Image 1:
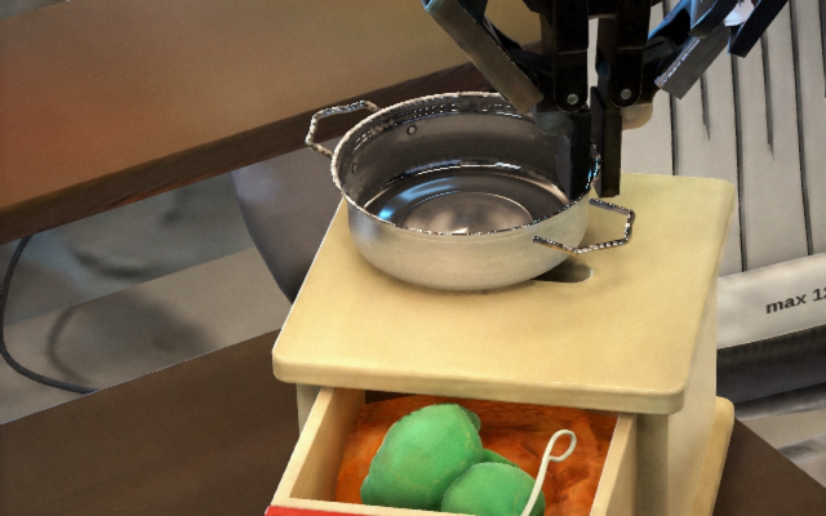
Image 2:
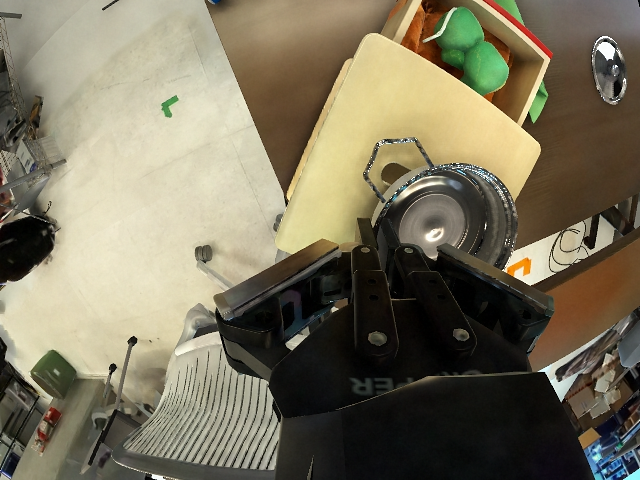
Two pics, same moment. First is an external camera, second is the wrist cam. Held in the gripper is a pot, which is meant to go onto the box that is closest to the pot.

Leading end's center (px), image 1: (468, 229)
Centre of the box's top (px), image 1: (511, 264)
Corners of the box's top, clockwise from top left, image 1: (362, 152), (738, 179), (681, 392), (267, 356)
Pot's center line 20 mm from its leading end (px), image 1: (467, 184)
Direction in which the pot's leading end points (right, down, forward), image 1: [0.04, 0.83, 0.55]
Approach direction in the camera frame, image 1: [0.04, 0.86, 0.51]
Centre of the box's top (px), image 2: (421, 191)
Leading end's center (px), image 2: (432, 228)
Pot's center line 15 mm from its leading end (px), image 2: (441, 237)
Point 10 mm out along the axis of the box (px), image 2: (426, 196)
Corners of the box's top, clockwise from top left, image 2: (368, 28), (544, 147), (443, 307), (271, 247)
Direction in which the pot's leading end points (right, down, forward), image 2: [-0.02, -0.42, 0.91]
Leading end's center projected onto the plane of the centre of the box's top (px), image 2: (431, 226)
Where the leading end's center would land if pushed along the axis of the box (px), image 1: (468, 235)
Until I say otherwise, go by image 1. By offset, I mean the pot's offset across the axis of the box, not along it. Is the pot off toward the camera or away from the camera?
away from the camera
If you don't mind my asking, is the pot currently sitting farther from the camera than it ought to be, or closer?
farther
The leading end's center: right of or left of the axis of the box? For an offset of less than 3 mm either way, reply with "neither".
Left
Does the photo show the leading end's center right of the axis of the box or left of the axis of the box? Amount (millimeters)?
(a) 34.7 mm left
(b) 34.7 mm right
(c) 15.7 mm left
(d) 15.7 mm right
c
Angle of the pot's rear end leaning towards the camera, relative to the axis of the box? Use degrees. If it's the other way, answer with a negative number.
2.6
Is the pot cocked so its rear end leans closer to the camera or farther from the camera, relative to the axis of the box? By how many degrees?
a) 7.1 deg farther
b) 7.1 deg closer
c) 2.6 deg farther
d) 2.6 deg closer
d
